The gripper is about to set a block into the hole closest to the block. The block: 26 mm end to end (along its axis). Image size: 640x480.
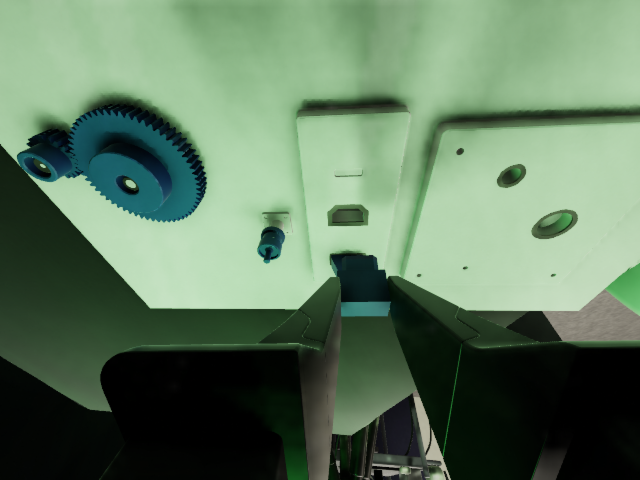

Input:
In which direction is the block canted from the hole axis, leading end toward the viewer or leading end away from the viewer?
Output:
Toward
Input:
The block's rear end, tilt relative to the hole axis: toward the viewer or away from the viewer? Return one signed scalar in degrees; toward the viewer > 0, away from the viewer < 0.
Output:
-3
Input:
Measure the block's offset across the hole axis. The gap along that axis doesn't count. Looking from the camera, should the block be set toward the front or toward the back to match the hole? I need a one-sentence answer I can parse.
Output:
It should be set toward the front.
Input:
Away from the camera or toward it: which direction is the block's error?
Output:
Away from the camera.
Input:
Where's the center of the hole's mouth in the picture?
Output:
(348, 215)
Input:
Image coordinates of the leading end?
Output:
(359, 260)
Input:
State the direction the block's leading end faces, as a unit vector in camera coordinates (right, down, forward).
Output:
[0.04, -0.72, 0.70]
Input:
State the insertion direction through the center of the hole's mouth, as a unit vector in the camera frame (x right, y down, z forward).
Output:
[0.04, -0.68, 0.74]
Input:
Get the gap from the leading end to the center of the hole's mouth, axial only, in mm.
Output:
33 mm
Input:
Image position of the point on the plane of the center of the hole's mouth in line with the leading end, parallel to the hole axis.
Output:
(354, 218)
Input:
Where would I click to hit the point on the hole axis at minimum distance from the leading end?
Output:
(350, 257)
